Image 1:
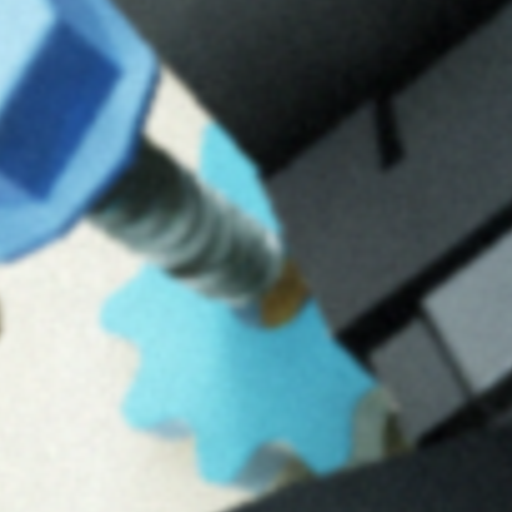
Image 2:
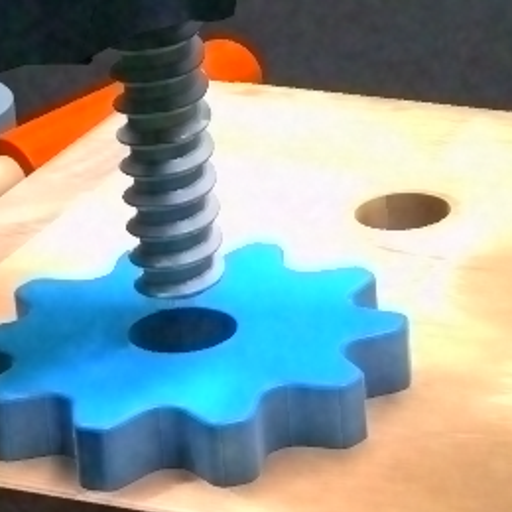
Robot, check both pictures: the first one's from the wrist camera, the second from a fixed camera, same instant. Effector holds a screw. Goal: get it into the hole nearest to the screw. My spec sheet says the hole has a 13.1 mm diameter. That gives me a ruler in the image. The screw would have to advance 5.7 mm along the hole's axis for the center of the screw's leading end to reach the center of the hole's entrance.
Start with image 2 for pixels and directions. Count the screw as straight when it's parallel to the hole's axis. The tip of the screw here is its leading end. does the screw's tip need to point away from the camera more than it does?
no
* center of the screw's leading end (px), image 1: (247, 266)
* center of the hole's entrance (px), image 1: (271, 279)
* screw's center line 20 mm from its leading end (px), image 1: (162, 207)
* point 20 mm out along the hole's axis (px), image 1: (182, 229)
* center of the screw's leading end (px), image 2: (179, 286)
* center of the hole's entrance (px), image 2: (182, 329)
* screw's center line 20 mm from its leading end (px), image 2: (164, 135)
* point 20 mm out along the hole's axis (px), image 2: (168, 176)
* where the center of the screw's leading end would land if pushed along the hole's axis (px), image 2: (183, 329)
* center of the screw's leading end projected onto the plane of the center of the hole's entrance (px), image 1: (271, 279)

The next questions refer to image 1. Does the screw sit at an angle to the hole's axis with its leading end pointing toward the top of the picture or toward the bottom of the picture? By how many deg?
3 degrees down

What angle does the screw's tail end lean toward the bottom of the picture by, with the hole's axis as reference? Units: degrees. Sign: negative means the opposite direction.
-3
